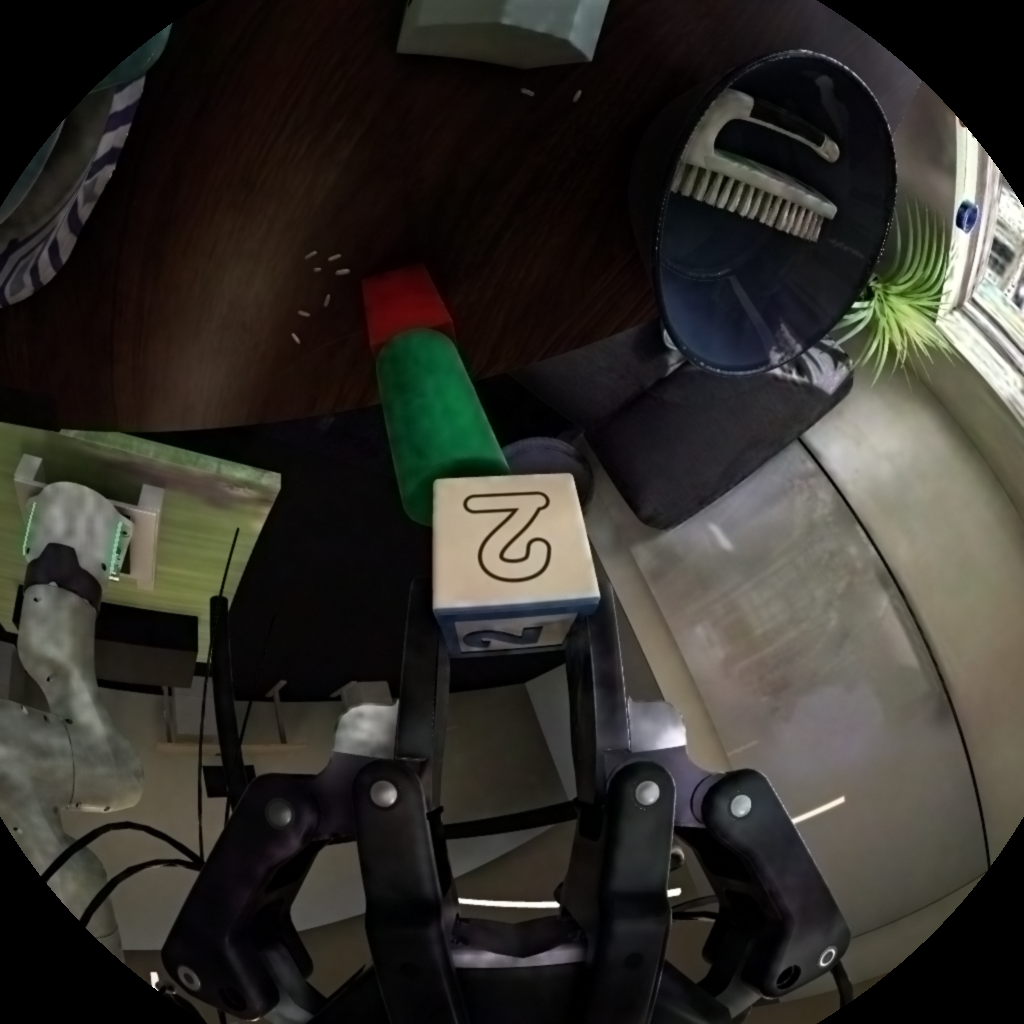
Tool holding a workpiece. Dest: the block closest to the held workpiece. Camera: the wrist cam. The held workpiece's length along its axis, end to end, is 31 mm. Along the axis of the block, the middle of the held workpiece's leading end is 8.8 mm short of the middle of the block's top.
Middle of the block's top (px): (459, 496)
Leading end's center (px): (501, 514)
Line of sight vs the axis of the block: 54.3 degrees
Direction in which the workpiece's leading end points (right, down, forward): [-0.10, -0.82, 0.57]
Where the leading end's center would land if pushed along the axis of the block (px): (491, 487)
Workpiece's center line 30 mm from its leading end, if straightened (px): (546, 625)
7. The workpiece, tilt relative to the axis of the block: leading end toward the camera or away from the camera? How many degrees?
Away, 3.6 degrees
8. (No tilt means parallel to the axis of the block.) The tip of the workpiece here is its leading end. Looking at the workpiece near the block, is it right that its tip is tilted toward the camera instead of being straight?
No
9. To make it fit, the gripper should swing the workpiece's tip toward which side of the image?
Left
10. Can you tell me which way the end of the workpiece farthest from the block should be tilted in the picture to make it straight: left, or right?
Right
